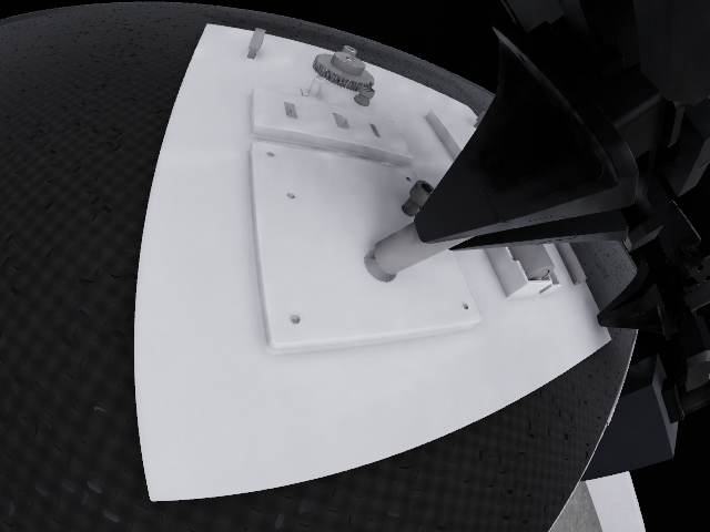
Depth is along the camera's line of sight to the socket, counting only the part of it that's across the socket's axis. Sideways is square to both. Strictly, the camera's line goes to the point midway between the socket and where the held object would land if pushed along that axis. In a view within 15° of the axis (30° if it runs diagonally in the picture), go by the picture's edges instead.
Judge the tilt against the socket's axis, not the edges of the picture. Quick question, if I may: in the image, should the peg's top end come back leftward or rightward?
It should come back 16° leftward.
